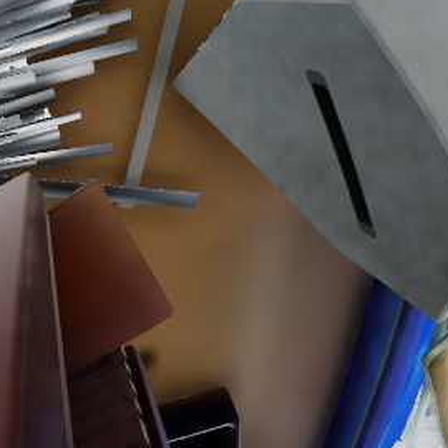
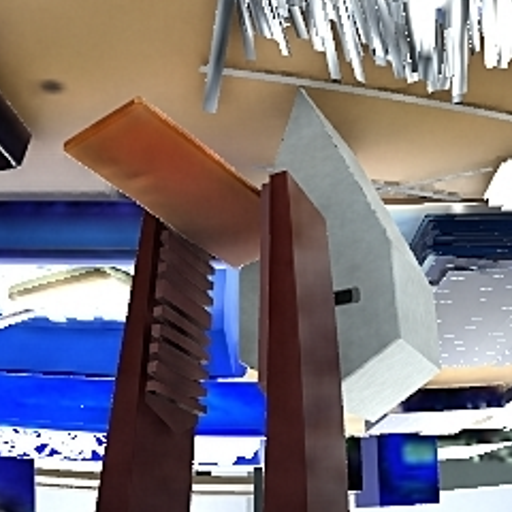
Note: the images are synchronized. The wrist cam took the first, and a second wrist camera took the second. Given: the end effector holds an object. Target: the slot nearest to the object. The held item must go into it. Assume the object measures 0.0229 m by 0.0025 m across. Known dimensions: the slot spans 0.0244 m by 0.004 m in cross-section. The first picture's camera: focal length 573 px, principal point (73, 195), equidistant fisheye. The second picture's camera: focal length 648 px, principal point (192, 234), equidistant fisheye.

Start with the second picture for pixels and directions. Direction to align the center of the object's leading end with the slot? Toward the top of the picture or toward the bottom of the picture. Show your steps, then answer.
Leading end at (273, 249), slot at (313, 302)
Gap along the axis ≈ 32.2 mm
Pushed straight in, it lands at (324, 287)
Its miss has a component of 12.5 px toward the top of the picture
Scale that way ≈ 3.27 px/mm
Offset = 12.5 / 3.27 = 3.8 mm
=> down
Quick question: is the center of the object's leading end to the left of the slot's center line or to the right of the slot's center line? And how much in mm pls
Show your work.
Leading end at (273, 249), slot at (313, 302)
Gap along the axis ≈ 32.2 mm
Pushed straight in, it lands at (324, 287)
Its miss has a component of 12.2 px to the right
Scale that way ≈ 3.24 px/mm
Offset = 12.2 / 3.24 = 3.8 mm
=> right, 3.8 mm
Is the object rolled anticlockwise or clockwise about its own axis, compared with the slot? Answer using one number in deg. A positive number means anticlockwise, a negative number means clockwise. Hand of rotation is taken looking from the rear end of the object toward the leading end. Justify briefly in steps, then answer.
Across its leading end, its midline runs from (234, 266) to (314, 232)
Matched to the slot, that would run from (233, 258) to (315, 239)
So it's rolled about 10° anticlockwise
=> 10
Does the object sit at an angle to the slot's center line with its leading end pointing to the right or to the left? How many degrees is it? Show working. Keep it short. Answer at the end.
Leading end at (273, 249)
50 mm back along its center line: (150, 160)
If it were straight, that would be at (151, 158)
The difference has a component of 1.5 px to the left
At about 4.52 px/mm, that's 1.5 / 4.52 = 0.3 mm
Its rear end leans asin(0.3 / 50) = 0° that way
=> 0°
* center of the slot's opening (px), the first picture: (344, 158)
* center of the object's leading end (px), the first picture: (138, 247)
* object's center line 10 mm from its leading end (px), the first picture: (76, 284)
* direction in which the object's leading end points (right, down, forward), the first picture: [0.85, -0.52, -0.01]
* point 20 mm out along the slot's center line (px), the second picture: (282, 282)
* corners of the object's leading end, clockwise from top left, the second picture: (233, 261), (313, 227), (315, 236), (235, 270)
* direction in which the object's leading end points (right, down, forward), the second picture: [0.56, 0.35, 0.75]
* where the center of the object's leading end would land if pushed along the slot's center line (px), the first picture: (322, 131)
